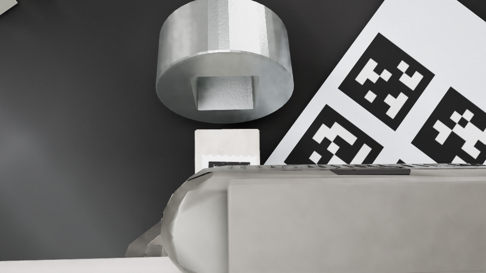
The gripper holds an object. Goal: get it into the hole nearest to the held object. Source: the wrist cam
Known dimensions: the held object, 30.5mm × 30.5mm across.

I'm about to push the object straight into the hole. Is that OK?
No. Swing the object's back end 20° toward the camera, pivoting on its leading end. Move the object 5.4 mm toward the camera. Then guide it straight in.
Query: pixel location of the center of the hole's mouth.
(225, 94)
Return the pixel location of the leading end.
(227, 131)
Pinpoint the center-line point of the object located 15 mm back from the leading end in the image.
(227, 161)
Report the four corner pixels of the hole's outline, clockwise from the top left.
(189, 76), (260, 75), (255, 109), (196, 110)
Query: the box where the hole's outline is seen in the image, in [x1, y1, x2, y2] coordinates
[189, 75, 260, 110]
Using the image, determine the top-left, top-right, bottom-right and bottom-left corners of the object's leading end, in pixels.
(194, 129), (259, 128), (253, 133), (199, 134)
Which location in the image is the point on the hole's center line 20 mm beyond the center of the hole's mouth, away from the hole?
(226, 129)
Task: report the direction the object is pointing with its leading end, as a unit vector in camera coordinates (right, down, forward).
[-0.01, -1.00, 0.06]
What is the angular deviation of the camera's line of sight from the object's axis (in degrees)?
86°
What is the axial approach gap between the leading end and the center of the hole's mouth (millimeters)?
18.7 mm
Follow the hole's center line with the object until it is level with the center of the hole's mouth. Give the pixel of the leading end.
(226, 99)
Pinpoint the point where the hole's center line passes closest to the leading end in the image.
(226, 127)
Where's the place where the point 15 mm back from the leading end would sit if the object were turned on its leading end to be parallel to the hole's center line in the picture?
(227, 159)
